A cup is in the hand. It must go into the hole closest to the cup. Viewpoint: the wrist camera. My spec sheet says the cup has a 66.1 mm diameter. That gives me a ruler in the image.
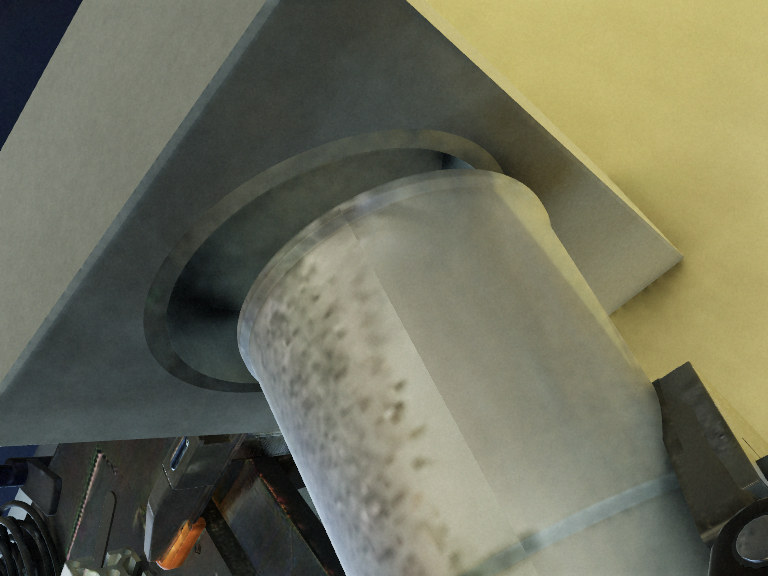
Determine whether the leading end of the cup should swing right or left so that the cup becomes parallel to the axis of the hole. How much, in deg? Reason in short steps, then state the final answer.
Leading end at (401, 298)
50 mm back along its center line: (533, 544)
If it were straight, that would be at (545, 540)
The difference has a component of 13.5 px left
At about 6.49 px/mm, that's 13.5 / 6.49 = 2.1 mm
Its tail end leans asin(2.1 / 50) = 2° that way, so its leading end points right
Answer: 2° left
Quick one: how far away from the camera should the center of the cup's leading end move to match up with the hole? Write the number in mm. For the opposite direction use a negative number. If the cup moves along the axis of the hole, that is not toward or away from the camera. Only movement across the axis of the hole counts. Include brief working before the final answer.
Leading end at (401, 298), hole at (345, 285)
Gap along the axis ≈ 5.7 mm
Pushed straight in, it lands at (388, 277)
Its miss has a component of 14.2 px away from the camera
Scale that way ≈ 2.56 px/mm
Offset = 14.2 / 2.56 = 5.5 mm
Answer: -5.5
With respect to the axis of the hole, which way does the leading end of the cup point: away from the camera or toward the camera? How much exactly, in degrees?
5° away
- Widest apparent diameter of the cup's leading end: 336 px
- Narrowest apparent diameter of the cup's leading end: 187 px
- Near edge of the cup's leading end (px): (350, 193)
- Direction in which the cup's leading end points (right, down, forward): [-0.38, -0.73, 0.56]
